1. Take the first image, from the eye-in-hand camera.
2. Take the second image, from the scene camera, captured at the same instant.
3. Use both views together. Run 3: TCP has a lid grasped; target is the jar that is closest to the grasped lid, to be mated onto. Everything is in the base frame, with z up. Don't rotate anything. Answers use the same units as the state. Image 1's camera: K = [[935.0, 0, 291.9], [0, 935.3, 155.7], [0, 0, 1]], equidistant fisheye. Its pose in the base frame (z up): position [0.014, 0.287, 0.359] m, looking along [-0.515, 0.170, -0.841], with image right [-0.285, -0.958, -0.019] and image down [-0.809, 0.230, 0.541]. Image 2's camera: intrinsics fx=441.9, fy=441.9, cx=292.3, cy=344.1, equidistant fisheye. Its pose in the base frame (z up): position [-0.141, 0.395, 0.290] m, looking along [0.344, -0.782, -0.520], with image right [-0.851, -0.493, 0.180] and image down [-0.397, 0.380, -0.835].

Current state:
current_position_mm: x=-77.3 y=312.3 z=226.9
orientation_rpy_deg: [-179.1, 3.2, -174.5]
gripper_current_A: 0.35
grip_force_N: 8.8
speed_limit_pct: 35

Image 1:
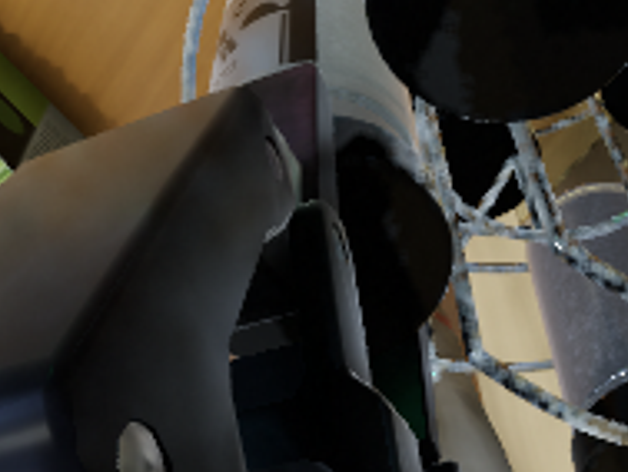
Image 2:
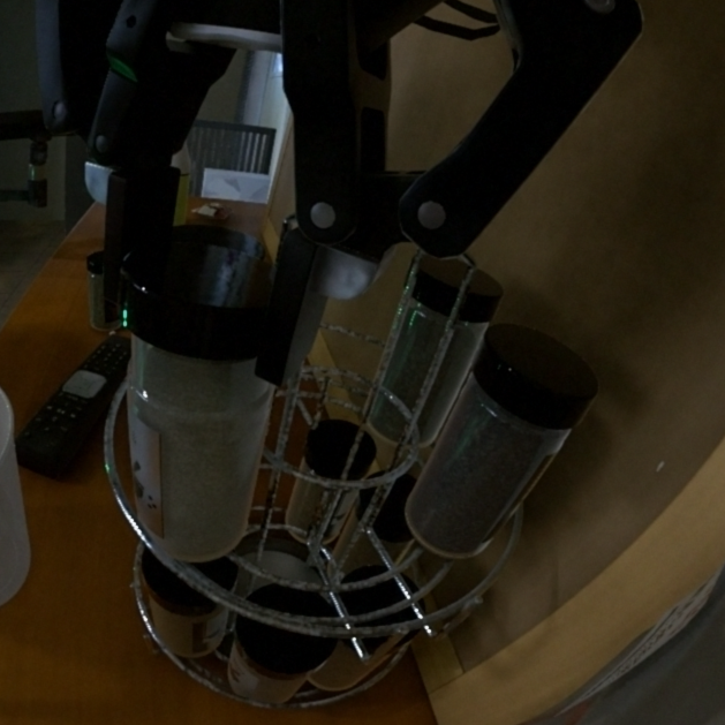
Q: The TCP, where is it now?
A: x=-77.3 y=312.3 z=226.9
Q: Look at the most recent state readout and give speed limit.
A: 35%
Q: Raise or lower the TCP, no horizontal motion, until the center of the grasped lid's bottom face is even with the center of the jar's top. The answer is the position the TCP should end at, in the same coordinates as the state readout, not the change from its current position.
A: x=-77.3 y=312.3 z=211.7
